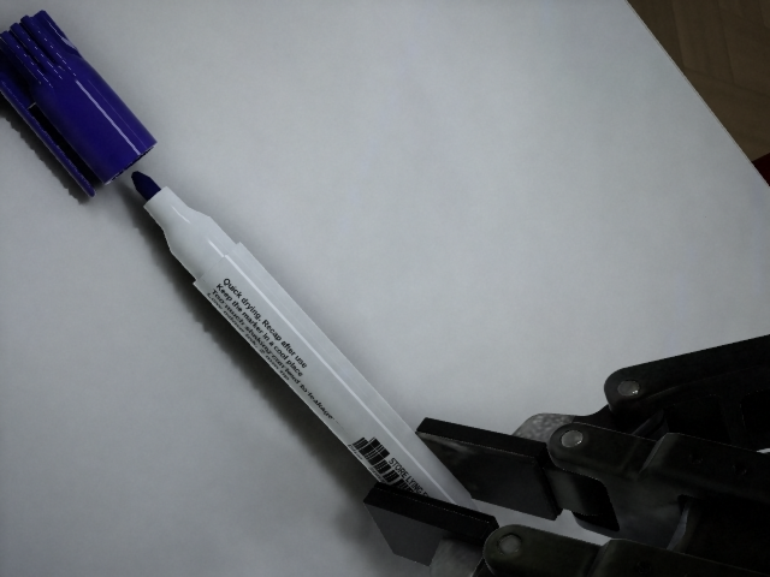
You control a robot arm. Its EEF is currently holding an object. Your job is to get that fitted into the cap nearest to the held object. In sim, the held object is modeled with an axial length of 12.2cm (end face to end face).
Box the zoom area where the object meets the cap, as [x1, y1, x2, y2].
[90, 130, 240, 280]
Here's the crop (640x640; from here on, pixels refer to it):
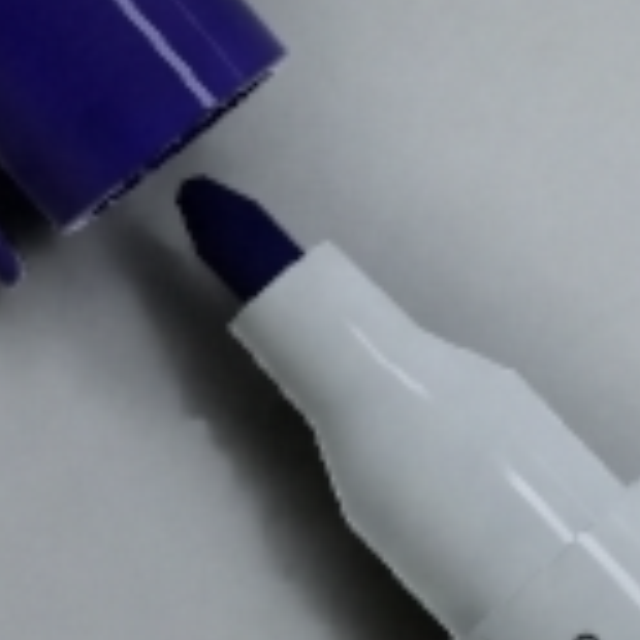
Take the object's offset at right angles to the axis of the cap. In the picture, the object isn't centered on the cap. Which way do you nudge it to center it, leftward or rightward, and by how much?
Rightward, 1.1 mm
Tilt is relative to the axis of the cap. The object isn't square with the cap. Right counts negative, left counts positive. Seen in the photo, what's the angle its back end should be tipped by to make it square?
2°
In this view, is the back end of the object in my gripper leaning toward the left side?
No
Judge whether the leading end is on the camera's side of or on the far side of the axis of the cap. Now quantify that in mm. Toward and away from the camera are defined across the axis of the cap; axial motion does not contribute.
Unclear from this view: somewhere between 11.0 mm to the camera's side and 18.0 mm to the far side. I'd look again from closer, or from another side.
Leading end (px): (182,180)
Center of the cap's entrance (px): (178,145)
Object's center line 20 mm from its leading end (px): (436,452)
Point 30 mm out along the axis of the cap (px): (543,565)
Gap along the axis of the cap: 1.5 mm
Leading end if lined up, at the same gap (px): (197,167)
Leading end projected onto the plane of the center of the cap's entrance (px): (163,158)
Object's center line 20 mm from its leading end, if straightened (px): (426,460)
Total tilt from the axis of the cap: 5°
